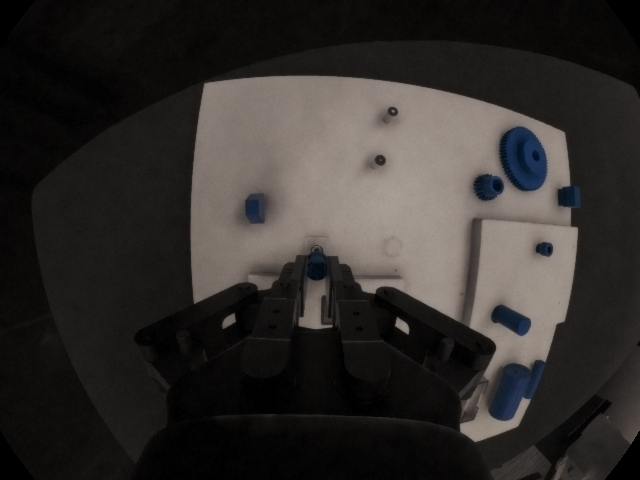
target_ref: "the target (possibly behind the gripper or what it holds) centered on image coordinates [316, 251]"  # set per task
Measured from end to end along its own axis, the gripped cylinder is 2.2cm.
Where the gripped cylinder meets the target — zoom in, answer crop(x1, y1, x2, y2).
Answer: crop(260, 220, 360, 320)
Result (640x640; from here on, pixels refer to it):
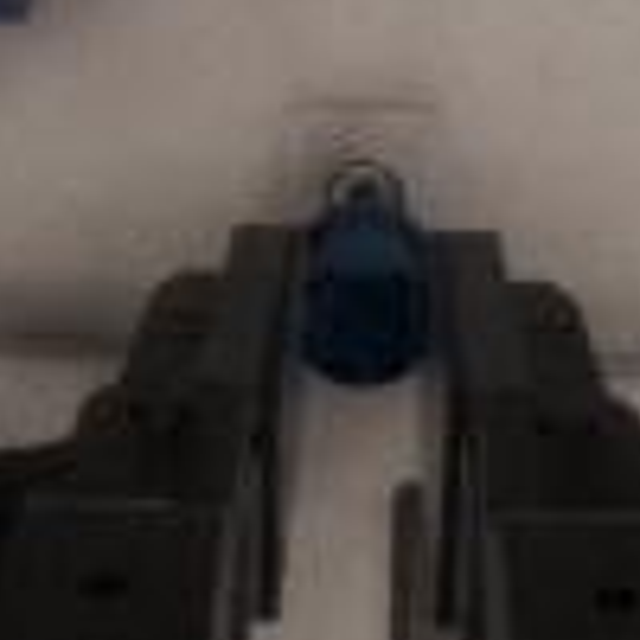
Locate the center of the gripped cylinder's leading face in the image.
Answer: [363, 263]
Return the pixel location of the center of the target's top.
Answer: [364, 200]
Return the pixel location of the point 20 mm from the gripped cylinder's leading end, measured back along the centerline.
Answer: [361, 350]
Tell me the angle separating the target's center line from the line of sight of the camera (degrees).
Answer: 7°
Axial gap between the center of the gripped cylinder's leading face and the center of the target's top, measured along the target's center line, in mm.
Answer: Hard to tell from nearly end-on: roughly 0 to 15 mm. A side view would help.
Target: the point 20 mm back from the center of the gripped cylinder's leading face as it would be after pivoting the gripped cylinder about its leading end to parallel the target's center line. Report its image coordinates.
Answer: [362, 298]
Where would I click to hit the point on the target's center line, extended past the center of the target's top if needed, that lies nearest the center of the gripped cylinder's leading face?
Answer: [363, 207]
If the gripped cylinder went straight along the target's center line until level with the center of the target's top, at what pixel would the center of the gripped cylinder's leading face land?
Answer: [363, 254]
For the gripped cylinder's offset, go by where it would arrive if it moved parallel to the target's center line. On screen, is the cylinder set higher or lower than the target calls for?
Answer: lower
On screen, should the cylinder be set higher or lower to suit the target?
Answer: higher
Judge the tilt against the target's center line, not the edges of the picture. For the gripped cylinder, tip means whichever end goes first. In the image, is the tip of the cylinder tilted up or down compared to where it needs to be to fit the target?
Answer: up
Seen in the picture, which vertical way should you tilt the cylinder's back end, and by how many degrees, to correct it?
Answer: Up, 14°
